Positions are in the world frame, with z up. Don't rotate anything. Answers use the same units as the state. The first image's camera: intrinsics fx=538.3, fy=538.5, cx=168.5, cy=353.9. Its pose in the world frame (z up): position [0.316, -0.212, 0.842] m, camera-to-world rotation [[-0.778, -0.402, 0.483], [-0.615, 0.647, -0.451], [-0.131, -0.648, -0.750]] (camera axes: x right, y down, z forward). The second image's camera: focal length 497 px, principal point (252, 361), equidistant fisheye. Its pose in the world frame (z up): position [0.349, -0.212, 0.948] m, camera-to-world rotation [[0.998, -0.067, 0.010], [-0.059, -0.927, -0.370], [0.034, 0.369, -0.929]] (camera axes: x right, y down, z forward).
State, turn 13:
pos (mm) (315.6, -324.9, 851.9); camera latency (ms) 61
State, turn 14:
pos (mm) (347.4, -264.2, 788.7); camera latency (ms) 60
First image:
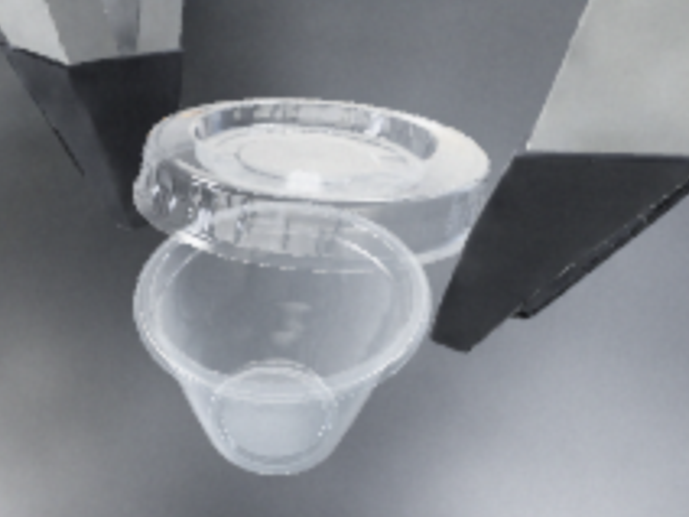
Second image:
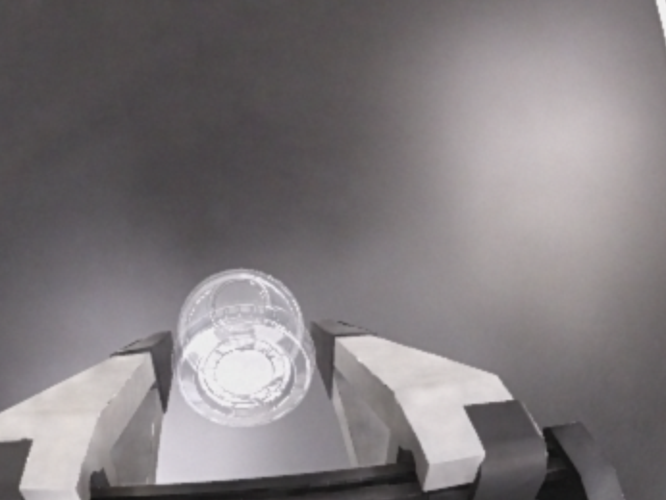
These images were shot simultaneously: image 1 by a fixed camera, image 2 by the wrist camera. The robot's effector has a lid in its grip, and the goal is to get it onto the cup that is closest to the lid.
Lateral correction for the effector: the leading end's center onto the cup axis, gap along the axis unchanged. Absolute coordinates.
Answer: (347.1, -257.1, 788.7)
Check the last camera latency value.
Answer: 60 ms
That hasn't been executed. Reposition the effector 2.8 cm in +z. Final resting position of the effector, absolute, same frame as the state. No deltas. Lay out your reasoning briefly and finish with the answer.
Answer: Now at (347.4, -264.2, 788.7)
Move by (0.0, 0.0, 28.0)
x: 347.4 + 0.0 = 347.4
y: -264.2 + 0.0 = -264.2
z: 788.7 + 28.0 = 816.7
So: (347.4, -264.2, 816.7)
